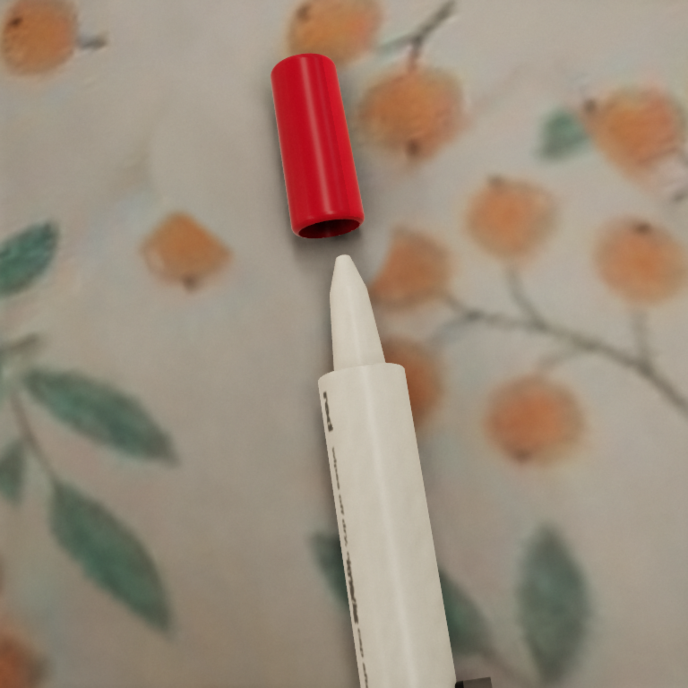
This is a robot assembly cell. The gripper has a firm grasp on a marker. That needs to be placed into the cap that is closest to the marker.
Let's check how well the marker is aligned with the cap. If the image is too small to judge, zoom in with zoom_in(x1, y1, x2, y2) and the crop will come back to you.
zoom_in(250, 190, 470, 410)
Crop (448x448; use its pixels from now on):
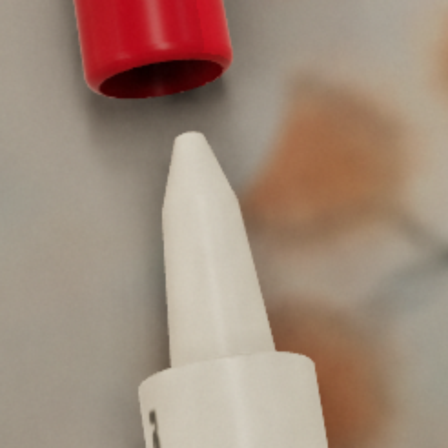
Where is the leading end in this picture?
[189, 136]
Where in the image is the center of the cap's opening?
[161, 79]
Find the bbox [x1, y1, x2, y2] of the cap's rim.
[98, 58, 223, 98]
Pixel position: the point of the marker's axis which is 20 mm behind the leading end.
[217, 318]
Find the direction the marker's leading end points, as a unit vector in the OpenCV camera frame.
[-0.14, -0.95, 0.26]
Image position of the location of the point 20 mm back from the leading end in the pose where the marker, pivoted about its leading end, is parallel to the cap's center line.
[220, 322]
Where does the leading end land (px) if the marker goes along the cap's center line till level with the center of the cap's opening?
[177, 65]
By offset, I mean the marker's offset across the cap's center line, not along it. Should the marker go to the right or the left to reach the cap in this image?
The left
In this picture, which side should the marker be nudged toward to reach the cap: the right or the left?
It should be nudged toward the left.
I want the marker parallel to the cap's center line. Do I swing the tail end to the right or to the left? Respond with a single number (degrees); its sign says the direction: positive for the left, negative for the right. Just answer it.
-1
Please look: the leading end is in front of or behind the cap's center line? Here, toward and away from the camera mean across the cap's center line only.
in front
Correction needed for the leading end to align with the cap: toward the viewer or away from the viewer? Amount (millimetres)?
4.2 mm away
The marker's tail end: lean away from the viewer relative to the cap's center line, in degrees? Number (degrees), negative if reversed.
-8
